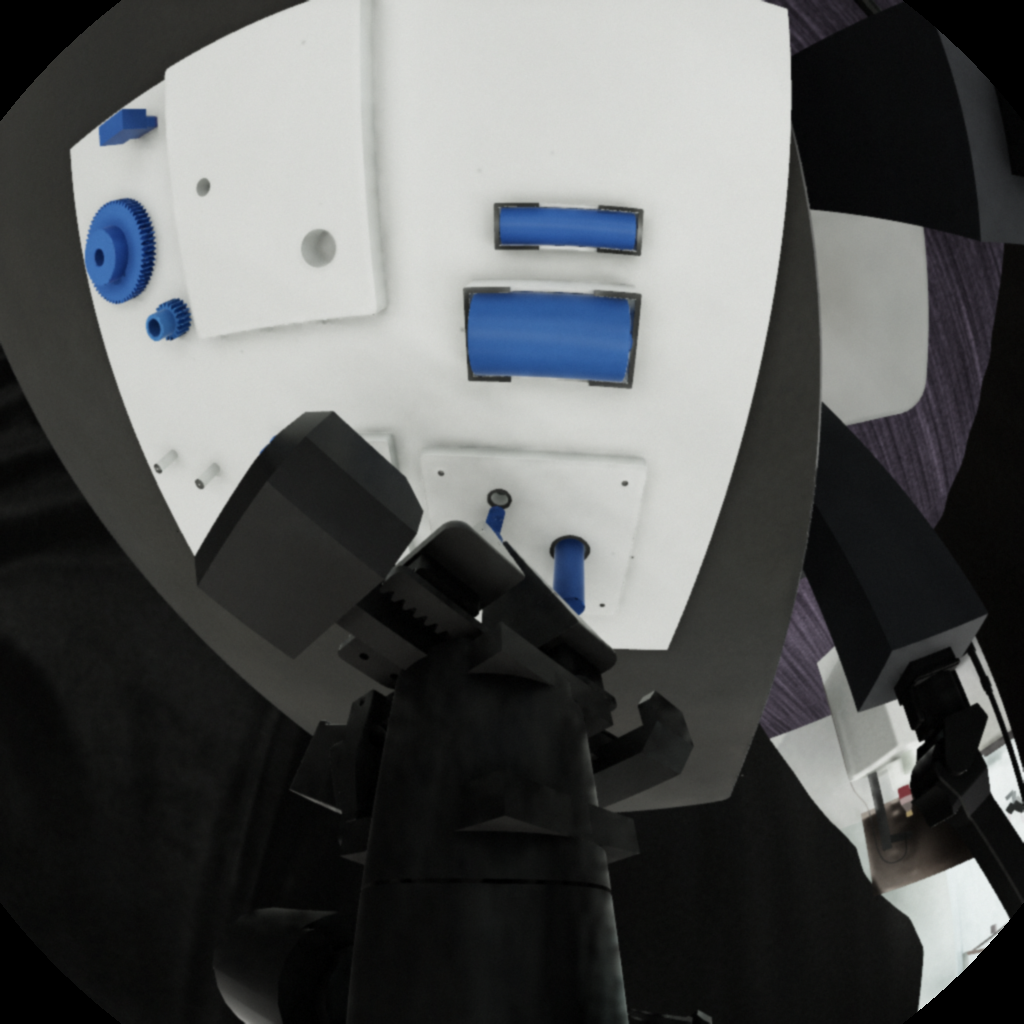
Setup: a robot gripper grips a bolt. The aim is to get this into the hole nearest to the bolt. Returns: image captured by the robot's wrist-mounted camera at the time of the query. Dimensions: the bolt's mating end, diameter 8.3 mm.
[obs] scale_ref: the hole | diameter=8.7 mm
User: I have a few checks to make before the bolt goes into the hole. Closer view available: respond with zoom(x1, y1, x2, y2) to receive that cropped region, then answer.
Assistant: zoom(460, 460, 560, 560)
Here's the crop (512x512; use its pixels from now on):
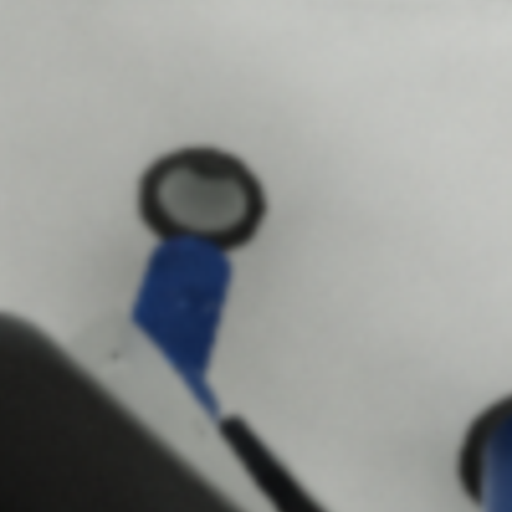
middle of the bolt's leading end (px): [190, 267]
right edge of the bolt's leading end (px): [231, 277]
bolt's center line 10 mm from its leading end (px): [172, 333]
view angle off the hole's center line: 38°
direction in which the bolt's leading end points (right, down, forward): [0.15, -0.62, 0.77]
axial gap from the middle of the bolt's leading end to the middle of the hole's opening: 4 mm
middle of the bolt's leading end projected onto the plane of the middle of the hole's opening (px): [196, 239]
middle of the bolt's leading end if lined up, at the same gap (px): [195, 229]
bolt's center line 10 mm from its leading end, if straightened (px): [175, 332]
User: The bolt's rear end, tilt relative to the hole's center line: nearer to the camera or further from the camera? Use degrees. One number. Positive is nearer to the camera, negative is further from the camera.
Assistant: -1
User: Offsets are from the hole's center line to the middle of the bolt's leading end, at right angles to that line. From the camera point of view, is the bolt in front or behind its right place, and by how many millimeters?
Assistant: Behind, 5 mm
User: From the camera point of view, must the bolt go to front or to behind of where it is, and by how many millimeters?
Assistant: To front, 5 mm
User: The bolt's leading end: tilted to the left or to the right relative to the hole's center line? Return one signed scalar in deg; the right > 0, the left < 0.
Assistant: 2
